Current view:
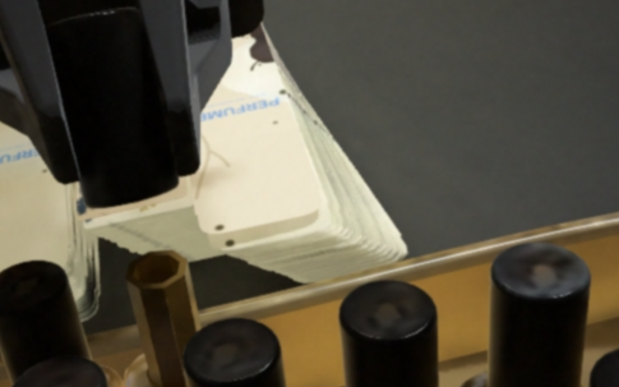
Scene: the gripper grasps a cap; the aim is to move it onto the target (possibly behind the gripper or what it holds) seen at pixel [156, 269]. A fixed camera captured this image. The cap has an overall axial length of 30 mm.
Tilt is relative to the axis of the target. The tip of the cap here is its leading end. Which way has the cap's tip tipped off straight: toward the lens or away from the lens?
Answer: Toward the lens, by 25°.

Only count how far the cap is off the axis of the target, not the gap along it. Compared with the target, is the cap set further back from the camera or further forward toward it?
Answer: Further forward

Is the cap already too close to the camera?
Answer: Yes
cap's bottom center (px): (133, 197)
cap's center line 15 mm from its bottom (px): (111, 106)
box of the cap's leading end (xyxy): [85, 184, 180, 210]
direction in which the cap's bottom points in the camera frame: [0.22, 0.97, 0.13]
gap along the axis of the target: 22.6 mm
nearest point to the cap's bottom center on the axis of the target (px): (132, 165)
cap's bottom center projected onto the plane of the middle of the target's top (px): (158, 303)
